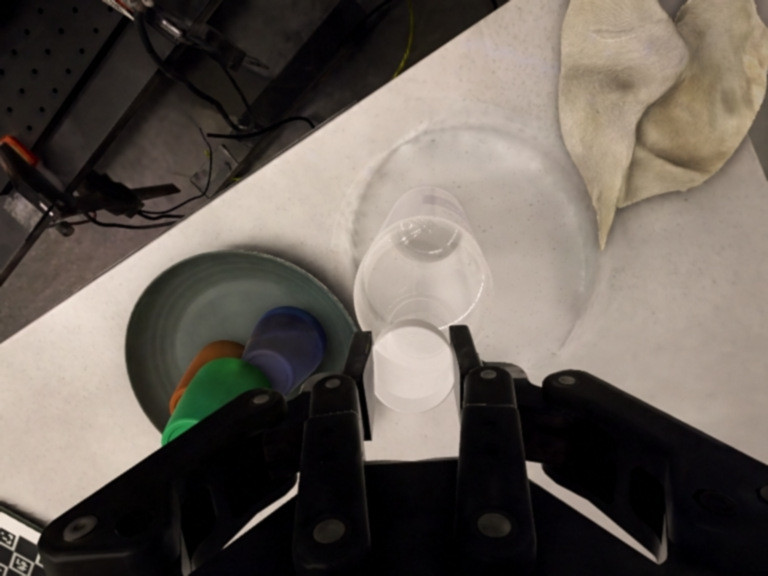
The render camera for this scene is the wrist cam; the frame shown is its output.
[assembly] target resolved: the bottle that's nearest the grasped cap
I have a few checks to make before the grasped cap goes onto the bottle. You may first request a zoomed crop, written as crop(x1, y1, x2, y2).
crop(320, 260, 490, 430)
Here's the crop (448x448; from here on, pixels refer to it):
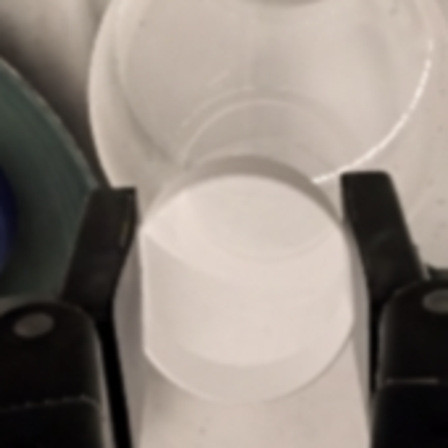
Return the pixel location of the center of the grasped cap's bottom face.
[242, 260]
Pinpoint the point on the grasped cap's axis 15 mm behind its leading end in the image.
[242, 285]
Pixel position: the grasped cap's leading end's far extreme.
[235, 365]
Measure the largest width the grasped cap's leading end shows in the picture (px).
214 px
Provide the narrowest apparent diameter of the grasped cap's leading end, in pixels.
209 px
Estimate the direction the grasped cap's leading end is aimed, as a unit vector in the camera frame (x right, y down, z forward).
[0.06, -0.07, 1.00]
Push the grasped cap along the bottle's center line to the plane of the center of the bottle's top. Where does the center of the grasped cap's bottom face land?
[249, 188]
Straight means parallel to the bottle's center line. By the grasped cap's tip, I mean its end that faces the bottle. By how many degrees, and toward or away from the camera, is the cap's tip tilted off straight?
13 degrees, away from the camera.
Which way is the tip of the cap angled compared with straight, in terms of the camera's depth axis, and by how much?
Away from the camera, 13°
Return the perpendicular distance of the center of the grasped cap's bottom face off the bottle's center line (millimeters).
3 mm
